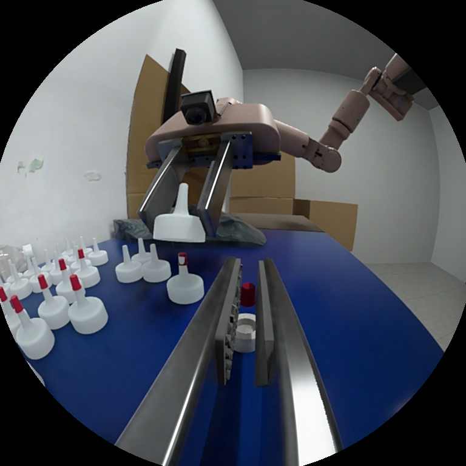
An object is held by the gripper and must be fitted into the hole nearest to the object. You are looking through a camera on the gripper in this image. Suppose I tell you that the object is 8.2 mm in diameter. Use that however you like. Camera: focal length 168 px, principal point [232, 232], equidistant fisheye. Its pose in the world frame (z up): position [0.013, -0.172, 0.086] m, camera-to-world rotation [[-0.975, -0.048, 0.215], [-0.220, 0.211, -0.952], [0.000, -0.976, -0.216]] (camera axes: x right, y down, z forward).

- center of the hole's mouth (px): [245, 325]
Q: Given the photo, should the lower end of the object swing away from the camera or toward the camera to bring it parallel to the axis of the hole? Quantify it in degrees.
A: toward, 2°
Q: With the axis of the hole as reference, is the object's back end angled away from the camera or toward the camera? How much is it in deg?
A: toward, 2°
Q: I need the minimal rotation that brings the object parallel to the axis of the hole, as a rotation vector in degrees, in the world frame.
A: [1, 1, 0]
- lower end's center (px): [247, 302]
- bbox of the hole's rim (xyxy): [234, 318, 257, 333]
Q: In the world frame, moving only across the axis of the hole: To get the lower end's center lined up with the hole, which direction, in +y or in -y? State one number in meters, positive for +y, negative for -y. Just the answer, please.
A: -0.0064
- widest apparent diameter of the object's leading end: 16 px
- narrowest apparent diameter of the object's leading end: 10 px
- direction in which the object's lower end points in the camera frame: [-0.02, 0.97, 0.24]
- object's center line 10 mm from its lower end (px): [248, 285]
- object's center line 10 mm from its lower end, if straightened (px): [248, 285]
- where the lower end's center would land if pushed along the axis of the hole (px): [245, 332]
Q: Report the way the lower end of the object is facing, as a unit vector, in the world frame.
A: [0.02, -0.02, -1.00]
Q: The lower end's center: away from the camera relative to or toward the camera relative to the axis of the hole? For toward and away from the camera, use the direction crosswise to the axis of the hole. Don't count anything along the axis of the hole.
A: toward
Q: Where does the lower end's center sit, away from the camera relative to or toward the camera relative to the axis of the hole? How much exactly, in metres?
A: toward, 0.0064 m
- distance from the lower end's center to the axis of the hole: 0.0064 m
